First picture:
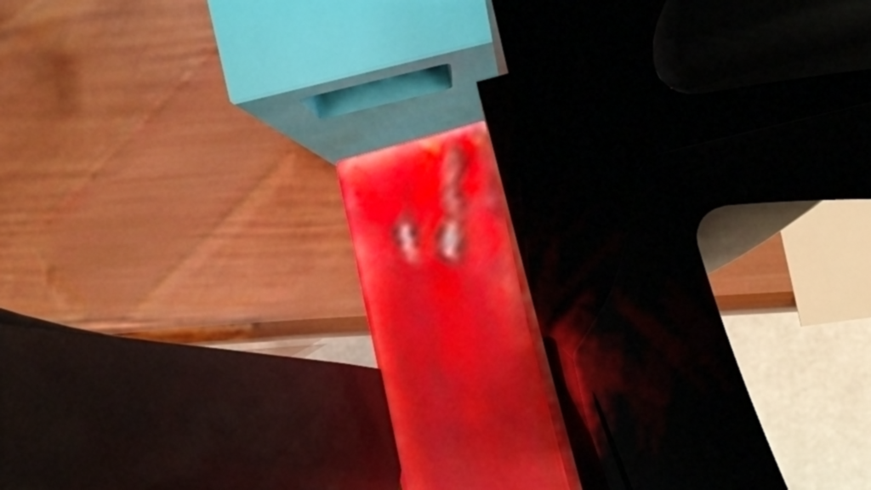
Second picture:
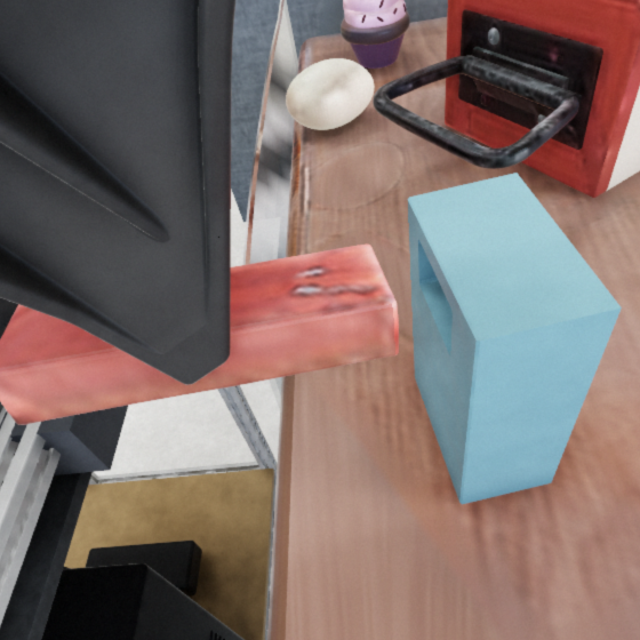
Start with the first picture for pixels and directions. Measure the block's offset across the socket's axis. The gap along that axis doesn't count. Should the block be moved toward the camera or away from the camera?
away from the camera
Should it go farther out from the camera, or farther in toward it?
Farther out from the camera, 9 mm.
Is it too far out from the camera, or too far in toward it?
Too far in toward the camera, 9 mm.
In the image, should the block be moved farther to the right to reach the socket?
No
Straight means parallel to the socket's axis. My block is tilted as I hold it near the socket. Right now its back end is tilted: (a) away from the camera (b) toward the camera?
b
